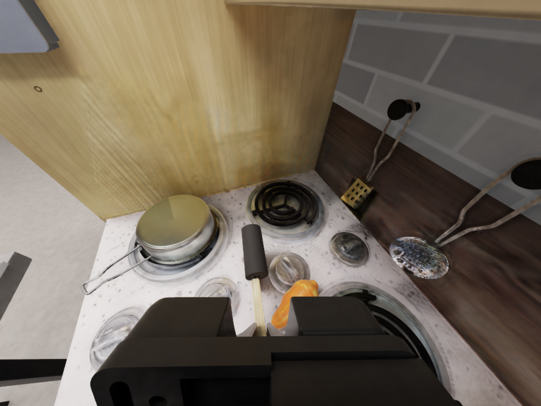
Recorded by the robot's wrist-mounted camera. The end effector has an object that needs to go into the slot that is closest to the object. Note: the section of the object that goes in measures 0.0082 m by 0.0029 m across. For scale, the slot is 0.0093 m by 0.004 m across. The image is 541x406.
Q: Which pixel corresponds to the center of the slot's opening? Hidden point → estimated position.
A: (257, 276)
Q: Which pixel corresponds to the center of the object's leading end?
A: (255, 279)
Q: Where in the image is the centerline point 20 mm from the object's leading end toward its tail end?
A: (257, 300)
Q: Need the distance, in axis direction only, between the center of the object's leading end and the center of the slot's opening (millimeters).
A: 2
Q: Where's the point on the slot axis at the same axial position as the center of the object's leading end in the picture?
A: (257, 278)
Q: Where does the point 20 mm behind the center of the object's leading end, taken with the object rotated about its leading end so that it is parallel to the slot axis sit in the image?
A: (257, 302)
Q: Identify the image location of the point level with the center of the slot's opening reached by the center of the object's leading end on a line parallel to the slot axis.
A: (254, 276)
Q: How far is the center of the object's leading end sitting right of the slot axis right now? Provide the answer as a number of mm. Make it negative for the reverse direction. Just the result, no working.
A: -2
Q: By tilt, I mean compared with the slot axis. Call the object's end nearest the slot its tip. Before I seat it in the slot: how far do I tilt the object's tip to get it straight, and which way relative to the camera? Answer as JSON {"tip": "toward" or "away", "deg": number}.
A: {"tip": "toward", "deg": 10.0}
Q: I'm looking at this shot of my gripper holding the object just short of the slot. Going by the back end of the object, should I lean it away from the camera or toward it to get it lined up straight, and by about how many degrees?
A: Away from the camera, 10.0°
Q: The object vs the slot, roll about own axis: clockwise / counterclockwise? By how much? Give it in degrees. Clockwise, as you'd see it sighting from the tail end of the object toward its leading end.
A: Unclear from this view: probably between 45.0 degrees clockwise and 10.0 degrees counterclockwise. A closer look or another angle would help.
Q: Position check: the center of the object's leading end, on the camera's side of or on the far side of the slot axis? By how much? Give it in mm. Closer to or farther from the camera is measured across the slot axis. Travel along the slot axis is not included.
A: Unclear from this view: probably between 6 mm to the camera's side and 6 mm to the far side. A closer look or another angle would help.
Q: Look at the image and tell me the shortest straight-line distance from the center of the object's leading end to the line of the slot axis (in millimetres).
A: 2
